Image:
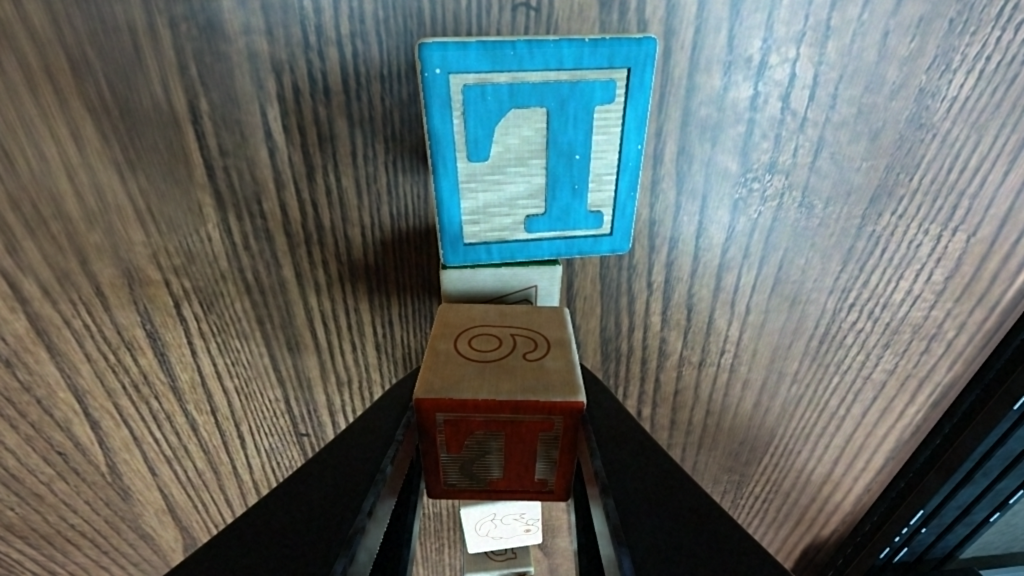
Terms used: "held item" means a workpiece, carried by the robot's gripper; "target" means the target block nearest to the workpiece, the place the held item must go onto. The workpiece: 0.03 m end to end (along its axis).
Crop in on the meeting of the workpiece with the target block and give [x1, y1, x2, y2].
[360, 230, 640, 510]
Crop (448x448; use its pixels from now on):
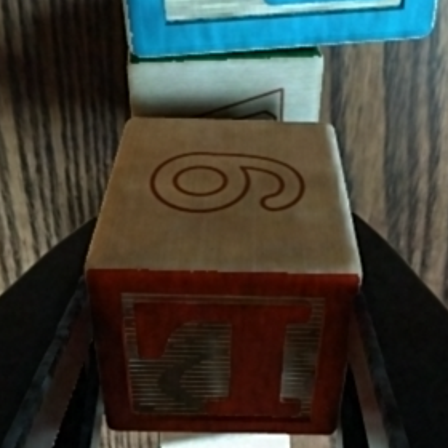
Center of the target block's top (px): [227, 141]
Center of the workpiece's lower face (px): [228, 196]
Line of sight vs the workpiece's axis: 40.0°
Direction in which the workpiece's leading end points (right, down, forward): [0.01, -0.51, 0.86]
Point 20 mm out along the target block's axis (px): [240, 226]
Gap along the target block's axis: 7.0 mm
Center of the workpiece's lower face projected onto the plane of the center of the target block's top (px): [225, 169]
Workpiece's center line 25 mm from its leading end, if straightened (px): [247, 326]
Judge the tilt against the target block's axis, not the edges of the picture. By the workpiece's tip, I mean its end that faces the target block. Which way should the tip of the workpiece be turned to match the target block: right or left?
Left
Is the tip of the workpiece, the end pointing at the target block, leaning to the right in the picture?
Yes
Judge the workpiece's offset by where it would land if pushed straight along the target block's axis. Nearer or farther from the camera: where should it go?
nearer
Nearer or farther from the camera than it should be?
farther
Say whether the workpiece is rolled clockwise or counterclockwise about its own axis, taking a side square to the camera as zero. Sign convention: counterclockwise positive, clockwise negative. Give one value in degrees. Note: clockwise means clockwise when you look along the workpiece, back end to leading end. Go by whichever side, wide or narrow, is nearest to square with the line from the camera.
1.1
